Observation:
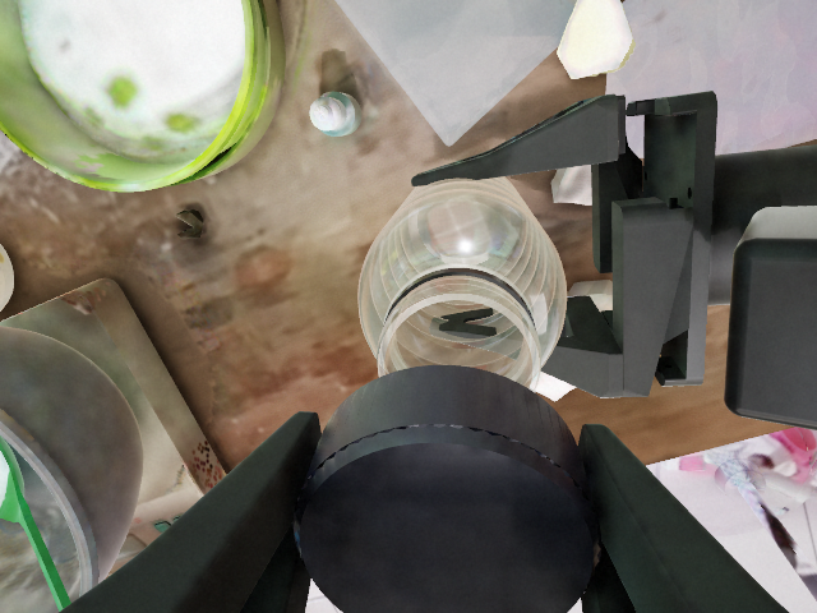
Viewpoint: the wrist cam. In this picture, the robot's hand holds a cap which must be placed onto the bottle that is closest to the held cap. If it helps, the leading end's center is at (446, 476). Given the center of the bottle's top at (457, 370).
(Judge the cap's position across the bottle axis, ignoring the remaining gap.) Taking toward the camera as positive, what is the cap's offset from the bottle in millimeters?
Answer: 3.7 mm

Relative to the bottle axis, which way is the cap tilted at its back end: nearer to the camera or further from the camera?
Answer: Further

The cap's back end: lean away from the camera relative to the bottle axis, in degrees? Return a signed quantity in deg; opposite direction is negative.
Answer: 6
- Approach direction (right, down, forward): [0.10, -0.33, 0.94]
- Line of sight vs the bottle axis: 26°
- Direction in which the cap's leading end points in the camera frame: [0.10, -0.43, 0.90]
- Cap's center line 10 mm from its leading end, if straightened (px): (443, 525)
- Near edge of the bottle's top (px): (460, 292)
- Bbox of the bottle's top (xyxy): [377, 292, 540, 440]
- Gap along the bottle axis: 42.8 mm
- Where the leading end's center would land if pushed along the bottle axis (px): (452, 354)

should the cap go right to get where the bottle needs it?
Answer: yes

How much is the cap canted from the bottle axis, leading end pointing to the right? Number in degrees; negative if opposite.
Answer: 0
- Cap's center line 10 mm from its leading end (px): (443, 532)
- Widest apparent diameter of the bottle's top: 163 px
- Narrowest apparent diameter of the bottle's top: 146 px
